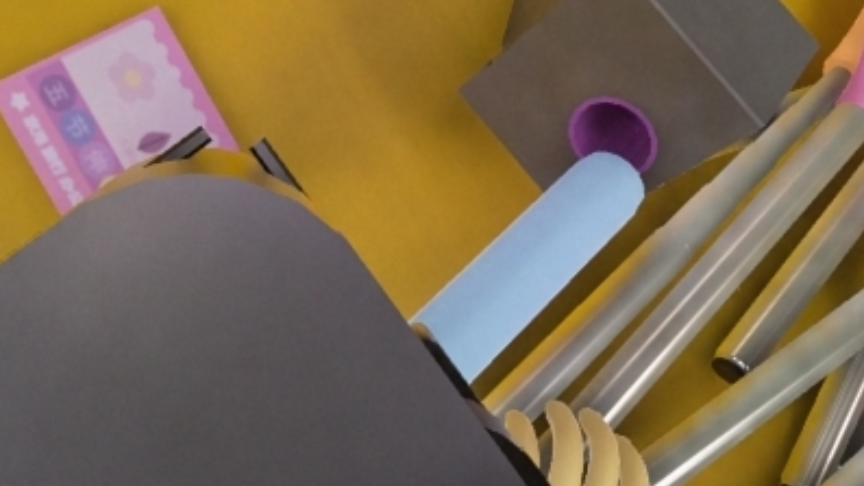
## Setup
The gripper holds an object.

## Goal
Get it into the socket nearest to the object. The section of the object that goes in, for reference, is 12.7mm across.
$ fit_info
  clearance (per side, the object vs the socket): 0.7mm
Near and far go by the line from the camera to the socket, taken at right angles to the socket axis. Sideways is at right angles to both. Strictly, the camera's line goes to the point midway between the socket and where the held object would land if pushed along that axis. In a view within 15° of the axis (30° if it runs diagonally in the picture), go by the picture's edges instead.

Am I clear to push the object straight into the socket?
Not yet. Tilt the object's tail end 3.4° right and 17.3° towards the camera, pivoting on its leading end. Shift the object 5 mm left and 2 mm towards the camera. Then guide it straight in.
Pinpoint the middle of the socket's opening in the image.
(611, 138)
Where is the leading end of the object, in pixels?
(616, 176)
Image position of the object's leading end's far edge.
(603, 191)
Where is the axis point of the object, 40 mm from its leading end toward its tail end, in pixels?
(464, 327)
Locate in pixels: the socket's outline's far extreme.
(590, 163)
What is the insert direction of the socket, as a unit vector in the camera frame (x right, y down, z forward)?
[0.61, -0.45, 0.65]
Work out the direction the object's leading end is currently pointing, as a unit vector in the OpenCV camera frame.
[0.72, -0.57, 0.40]
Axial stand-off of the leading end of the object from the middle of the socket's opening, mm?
5 mm
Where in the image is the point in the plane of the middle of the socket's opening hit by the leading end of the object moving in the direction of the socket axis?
(628, 163)
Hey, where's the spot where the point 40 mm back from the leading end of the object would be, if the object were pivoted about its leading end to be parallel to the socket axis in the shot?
(505, 306)
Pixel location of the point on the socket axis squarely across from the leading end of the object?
(599, 151)
